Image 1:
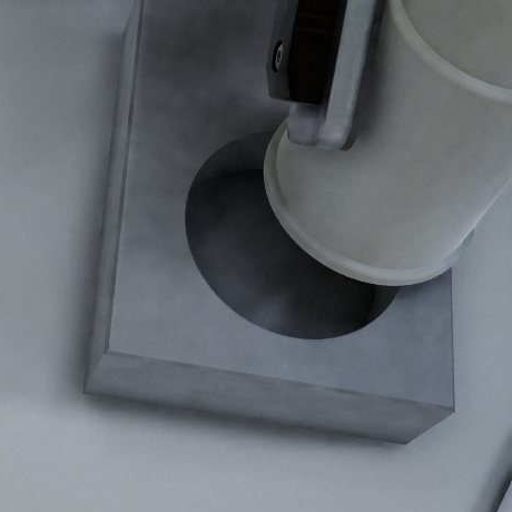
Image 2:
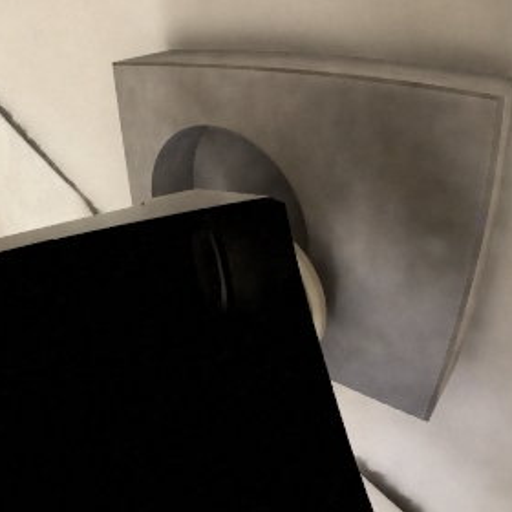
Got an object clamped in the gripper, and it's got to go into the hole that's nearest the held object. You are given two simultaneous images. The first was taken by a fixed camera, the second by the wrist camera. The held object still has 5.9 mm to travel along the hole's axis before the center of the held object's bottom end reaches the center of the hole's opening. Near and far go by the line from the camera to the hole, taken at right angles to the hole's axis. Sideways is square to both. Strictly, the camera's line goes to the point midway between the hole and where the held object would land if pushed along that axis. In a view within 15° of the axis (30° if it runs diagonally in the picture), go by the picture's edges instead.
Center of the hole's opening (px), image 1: (297, 231)
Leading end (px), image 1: (368, 192)

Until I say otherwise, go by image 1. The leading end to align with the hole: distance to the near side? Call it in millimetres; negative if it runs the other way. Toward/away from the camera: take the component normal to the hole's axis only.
14

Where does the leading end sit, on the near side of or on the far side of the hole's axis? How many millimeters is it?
Far side, 14 mm
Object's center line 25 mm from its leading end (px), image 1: (420, 115)
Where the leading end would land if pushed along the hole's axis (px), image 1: (357, 205)
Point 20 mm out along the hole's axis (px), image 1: (333, 184)

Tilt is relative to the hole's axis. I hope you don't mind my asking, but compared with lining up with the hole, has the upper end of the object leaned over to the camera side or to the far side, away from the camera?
Far side

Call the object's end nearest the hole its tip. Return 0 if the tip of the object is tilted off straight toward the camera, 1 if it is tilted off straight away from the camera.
0
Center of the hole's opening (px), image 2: (220, 223)
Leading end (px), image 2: (236, 291)
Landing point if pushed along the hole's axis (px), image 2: (251, 280)
